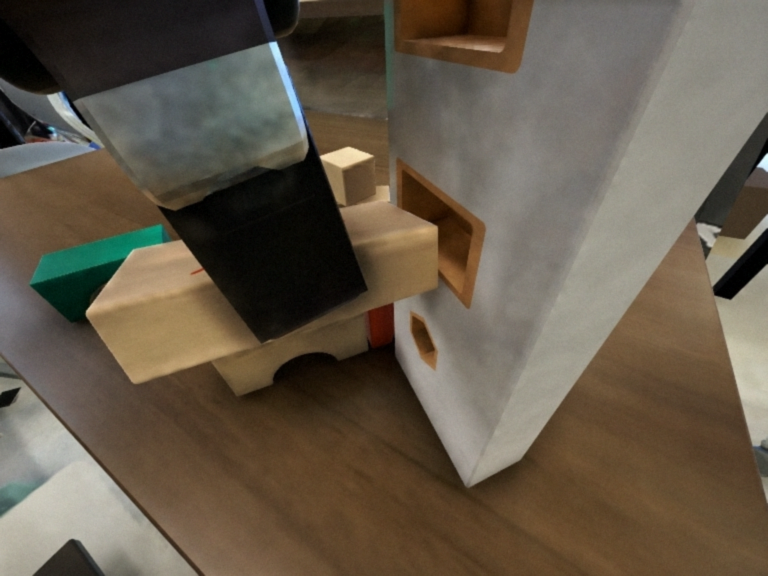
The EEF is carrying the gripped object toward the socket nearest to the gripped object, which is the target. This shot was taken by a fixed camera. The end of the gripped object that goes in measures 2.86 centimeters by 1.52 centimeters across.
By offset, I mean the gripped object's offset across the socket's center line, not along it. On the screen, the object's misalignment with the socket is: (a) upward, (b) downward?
(b) downward
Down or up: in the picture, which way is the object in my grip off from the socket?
down
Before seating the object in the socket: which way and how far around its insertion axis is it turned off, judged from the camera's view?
counterclockwise 12°
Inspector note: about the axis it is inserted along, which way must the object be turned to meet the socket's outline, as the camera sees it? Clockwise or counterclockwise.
clockwise
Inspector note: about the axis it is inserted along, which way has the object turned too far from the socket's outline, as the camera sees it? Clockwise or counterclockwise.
counterclockwise
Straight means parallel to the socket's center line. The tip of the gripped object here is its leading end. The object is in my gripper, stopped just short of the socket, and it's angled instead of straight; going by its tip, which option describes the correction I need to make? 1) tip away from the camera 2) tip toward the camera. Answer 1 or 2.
2
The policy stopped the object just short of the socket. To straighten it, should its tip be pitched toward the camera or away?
Its tip should be pitched toward the camera.
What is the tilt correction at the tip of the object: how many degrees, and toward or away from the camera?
4° toward the camera
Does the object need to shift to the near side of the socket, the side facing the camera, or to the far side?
near
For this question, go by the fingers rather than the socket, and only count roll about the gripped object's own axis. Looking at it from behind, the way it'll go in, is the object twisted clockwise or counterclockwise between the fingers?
counterclockwise
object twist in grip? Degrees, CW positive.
-3°
